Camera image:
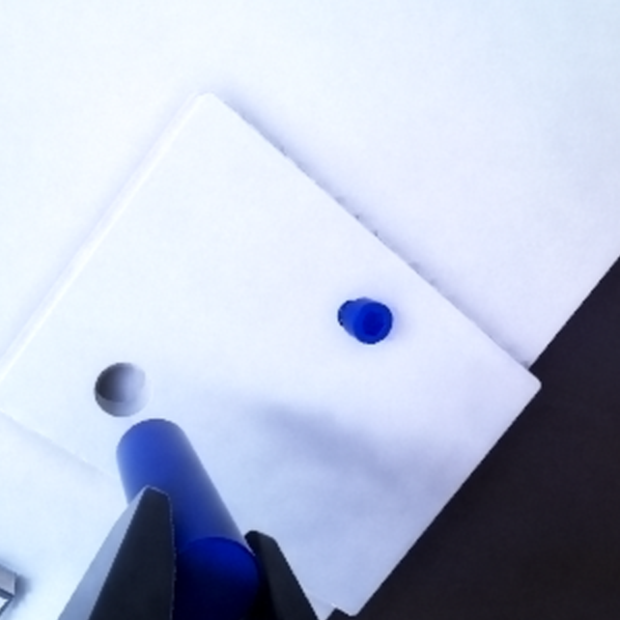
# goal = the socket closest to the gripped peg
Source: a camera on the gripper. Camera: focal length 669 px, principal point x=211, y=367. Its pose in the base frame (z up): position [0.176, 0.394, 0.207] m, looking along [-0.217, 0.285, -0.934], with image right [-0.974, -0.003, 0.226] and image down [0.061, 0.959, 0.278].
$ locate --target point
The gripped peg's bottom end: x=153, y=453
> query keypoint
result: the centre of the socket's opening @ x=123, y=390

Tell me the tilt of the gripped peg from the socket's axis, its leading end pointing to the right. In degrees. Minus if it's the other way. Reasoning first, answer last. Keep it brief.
Leading end at x=153, y=453
30 mm back along its center line: x=181, y=523
If it were straight, that would be at x=179, y=524
The difference has a component of 2.6 px to the right
At about 6.0 px/mm, that's 2.6 / 6.0 = 0.4 mm
Its rear end leans asin(0.4 / 30) = 1° that way, so its leading end points to the left
Answer: -1

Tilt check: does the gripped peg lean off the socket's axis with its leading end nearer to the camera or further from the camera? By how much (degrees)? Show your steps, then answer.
Leading end at x=153, y=453
30 mm back along its center line: x=181, y=523
If it were straight, that would be at x=179, y=524
The difference has a component of 0.2 px nearer to the camera
At about 5.2 px/mm, that's 0.2 / 5.2 = 0.0 mm
Its rear end leans asin(0.0 / 30) = 0° that way
Answer: 0 deg

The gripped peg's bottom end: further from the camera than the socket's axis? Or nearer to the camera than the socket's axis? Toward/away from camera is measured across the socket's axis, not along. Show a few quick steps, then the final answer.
Leading end at x=153, y=453, socket at x=123, y=390
Gap along the axis ≈ 58.1 mm
Pushed straight in, it lands at x=124, y=373
Its miss has a component of 15.3 px nearer to the camera
Scale that way ≈ 3.25 px/mm
Offset = 15.3 / 3.25 = 4.7 mm
Answer: Nearer

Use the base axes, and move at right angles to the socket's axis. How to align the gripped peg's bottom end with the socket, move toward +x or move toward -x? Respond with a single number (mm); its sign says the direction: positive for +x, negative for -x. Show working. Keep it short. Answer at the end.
Move to the right ≈ -1.8 mm, along [-0.96, -0.28, 0.00]
Move further from the camera ≈ 4.7 mm, along [-0.28, 0.96, 0.00]
x: -1.8 × -0.96 + 4.7 × -0.28 = 0.4 mm
Answer: 0.4

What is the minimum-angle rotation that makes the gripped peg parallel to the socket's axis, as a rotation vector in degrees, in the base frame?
[0, 1, 0]

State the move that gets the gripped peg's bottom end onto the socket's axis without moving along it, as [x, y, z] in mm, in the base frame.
[0.4, 5.0, 0.0]

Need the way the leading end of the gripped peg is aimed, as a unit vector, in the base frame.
[0.01, 0.01, -1.00]
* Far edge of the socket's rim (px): x=132, y=415
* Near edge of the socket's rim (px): x=114, y=364
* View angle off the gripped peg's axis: 25 deg
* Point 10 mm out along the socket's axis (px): x=127, y=401
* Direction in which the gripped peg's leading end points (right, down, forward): [-0.24, -0.27, 0.93]
